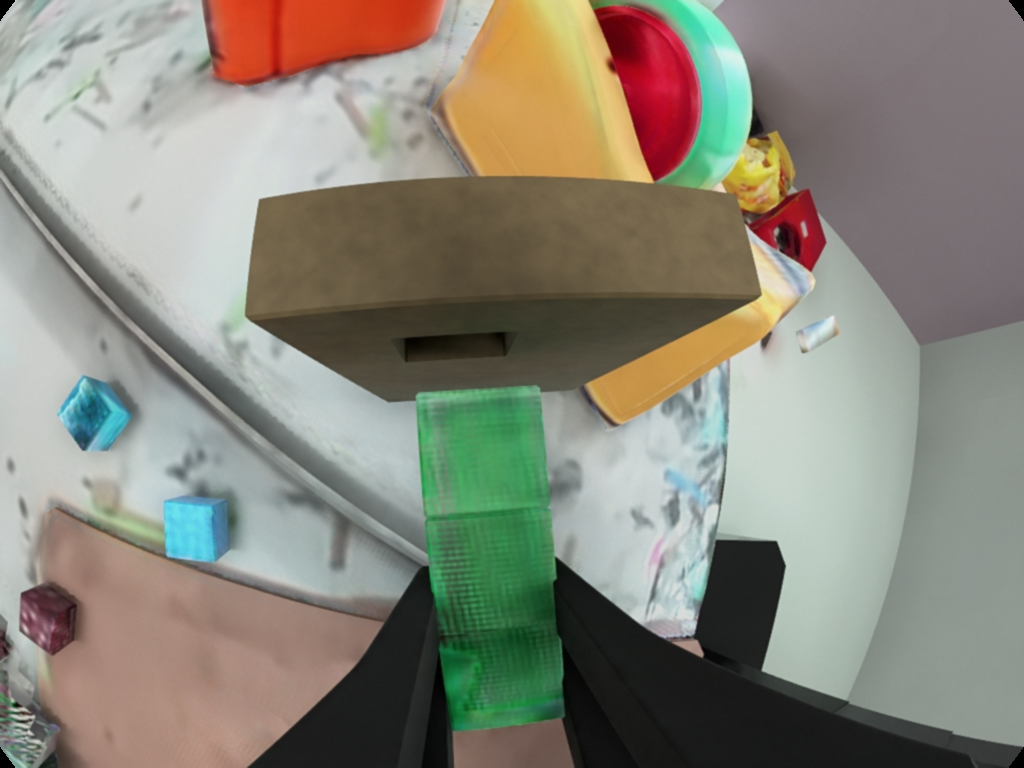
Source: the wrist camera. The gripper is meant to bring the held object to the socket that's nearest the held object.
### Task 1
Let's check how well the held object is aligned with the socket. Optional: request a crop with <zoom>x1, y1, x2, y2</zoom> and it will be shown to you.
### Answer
<zoom>190, 178, 780, 768</zoom>
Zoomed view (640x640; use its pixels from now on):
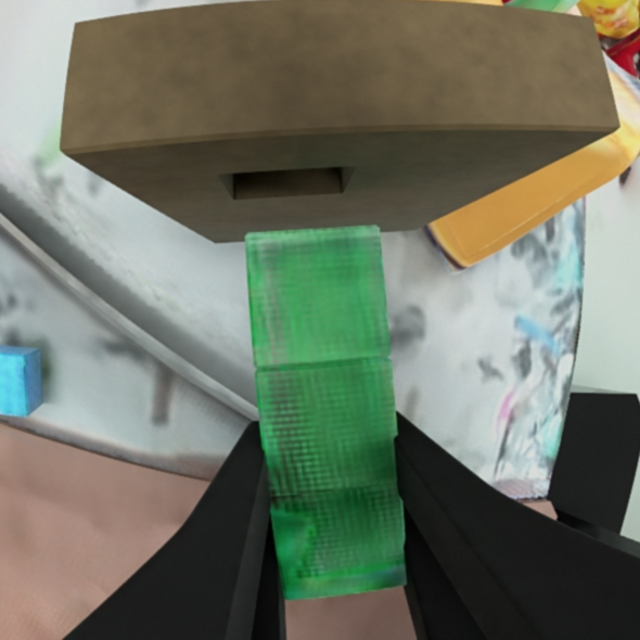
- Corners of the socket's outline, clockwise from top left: [216, 174], [357, 166], [342, 193], [233, 200]
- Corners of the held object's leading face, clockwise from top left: [244, 232], [379, 224], [359, 243], [254, 250]
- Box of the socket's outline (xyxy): [216, 166, 357, 200]
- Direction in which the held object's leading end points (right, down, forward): [-0.08, -0.98, 0.18]
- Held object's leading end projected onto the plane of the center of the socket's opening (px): [305, 183]
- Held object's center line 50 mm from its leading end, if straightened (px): [334, 515]
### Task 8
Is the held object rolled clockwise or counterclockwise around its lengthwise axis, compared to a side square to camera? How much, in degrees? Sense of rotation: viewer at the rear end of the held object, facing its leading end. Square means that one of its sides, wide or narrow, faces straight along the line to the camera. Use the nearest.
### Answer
Clockwise, 3°
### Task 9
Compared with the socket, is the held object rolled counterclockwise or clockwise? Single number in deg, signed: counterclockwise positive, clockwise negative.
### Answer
-1
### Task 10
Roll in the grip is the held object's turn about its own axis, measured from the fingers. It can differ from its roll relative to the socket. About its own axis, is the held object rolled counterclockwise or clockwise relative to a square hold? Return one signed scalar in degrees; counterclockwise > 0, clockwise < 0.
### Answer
-1
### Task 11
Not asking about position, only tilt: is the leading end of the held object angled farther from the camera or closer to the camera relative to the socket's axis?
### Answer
Farther
